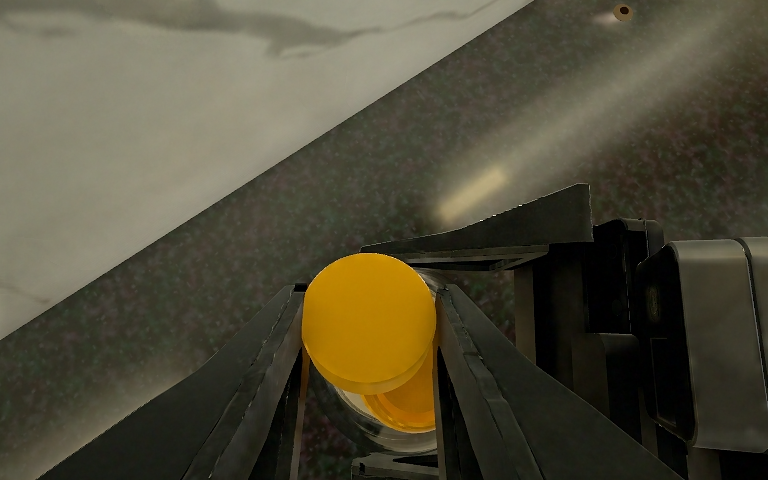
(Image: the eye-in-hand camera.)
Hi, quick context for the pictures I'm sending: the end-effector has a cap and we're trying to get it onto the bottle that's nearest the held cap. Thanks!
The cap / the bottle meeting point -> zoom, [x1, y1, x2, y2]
[220, 140, 560, 480]
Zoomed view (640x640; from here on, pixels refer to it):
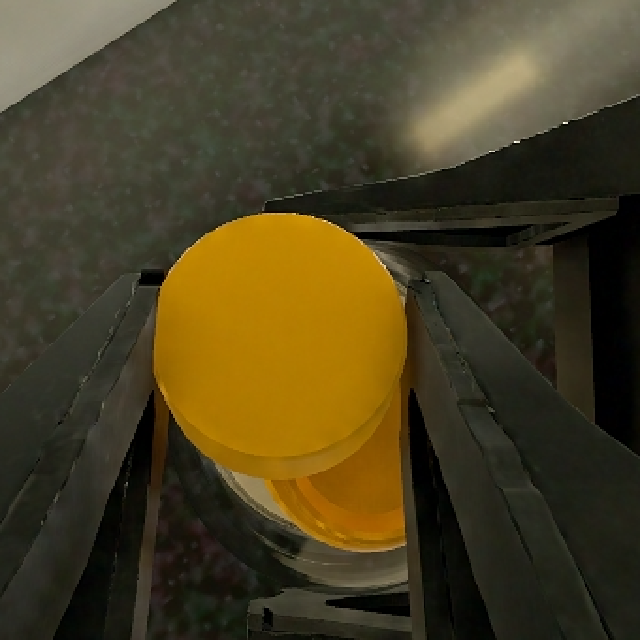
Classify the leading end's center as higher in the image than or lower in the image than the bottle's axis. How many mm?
Higher, 10.5 mm
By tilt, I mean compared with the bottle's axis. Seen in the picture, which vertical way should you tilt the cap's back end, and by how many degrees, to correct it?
Down, 14.7°
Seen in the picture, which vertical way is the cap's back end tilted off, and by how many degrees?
Up, 14.7°
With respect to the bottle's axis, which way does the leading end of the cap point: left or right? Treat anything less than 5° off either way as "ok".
ok
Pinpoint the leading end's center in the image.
(279, 356)
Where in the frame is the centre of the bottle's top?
(373, 441)
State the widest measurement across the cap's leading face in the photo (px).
236 px
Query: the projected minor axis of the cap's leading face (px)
231 px
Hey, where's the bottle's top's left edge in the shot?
(274, 441)
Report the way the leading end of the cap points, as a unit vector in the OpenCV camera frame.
[-0.02, 0.45, 0.89]
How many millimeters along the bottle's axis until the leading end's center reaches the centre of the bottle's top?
Hard to tell when looking along the axis: probably 1 to 13 mm. A look from the side would settle it.
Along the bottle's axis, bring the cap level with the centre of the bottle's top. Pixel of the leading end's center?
(280, 357)
